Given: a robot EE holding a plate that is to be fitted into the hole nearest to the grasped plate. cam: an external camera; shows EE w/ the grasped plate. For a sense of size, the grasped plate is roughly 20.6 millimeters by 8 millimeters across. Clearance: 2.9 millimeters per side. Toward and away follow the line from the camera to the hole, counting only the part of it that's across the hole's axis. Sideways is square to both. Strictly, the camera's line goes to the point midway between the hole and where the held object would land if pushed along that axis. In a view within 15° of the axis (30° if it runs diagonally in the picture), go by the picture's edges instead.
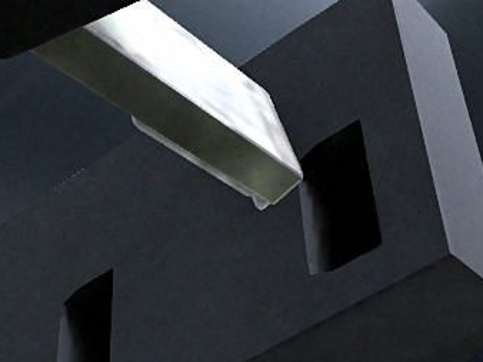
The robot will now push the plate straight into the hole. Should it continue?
Not yet. Roll the plate 13° clockwise, as seen from its tail end. Move the plate 6.4 mm to the far side. Then slide it straight in.
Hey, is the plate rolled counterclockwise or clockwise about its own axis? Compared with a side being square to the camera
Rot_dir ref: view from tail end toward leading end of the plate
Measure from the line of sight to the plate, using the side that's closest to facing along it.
clockwise
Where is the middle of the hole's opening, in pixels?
(335, 197)
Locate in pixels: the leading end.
(265, 151)
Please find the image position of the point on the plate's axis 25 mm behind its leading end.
(121, 51)
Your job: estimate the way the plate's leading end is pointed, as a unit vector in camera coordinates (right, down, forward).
[0.53, 0.41, 0.74]
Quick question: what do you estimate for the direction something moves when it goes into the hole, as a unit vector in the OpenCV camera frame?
[0.51, 0.43, 0.74]
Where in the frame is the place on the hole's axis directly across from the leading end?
(247, 131)
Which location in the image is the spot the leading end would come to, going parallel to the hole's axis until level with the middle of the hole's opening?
(355, 216)
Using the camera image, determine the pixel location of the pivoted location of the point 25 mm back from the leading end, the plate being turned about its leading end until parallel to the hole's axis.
(124, 47)
